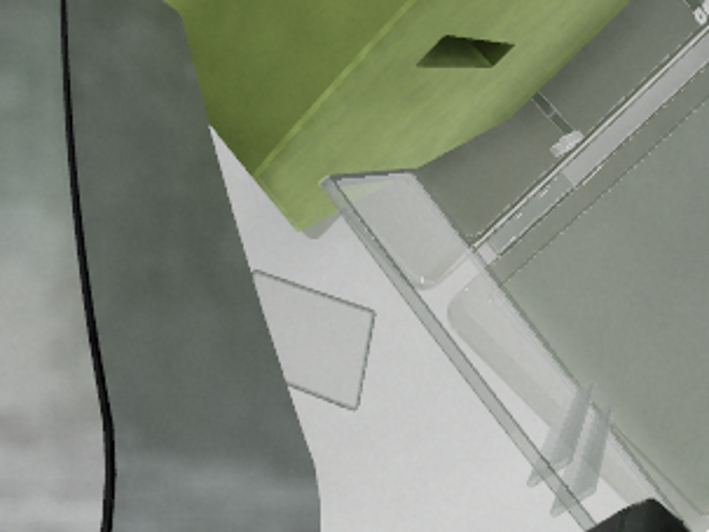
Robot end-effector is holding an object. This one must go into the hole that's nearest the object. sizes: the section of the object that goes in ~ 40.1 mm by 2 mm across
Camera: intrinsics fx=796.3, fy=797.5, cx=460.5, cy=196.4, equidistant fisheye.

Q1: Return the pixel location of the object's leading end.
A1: (372, 174)
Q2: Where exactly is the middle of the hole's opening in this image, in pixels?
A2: (472, 53)
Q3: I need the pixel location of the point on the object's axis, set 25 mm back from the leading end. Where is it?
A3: (465, 297)
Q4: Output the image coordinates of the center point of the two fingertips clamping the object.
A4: (643, 530)
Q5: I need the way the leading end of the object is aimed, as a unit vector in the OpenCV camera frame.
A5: [-0.60, -0.79, 0.11]
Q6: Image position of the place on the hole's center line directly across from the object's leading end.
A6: (498, 82)
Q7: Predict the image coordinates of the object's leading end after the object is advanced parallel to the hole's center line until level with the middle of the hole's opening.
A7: (344, 141)
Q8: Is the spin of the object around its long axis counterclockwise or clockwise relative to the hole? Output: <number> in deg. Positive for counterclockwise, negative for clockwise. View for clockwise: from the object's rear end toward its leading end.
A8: -6.2
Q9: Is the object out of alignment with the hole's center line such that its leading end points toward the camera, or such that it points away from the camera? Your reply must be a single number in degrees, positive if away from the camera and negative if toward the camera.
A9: +0.6
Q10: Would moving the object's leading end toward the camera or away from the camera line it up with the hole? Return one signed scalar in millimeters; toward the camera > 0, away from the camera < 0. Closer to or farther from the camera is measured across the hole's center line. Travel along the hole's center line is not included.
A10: -14.9
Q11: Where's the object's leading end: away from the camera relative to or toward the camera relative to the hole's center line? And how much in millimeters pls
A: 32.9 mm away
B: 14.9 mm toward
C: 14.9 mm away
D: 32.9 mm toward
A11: B
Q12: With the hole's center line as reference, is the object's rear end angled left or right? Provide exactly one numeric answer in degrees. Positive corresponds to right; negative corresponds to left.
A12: -4.3
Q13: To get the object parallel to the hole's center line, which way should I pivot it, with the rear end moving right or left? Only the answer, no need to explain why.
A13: right
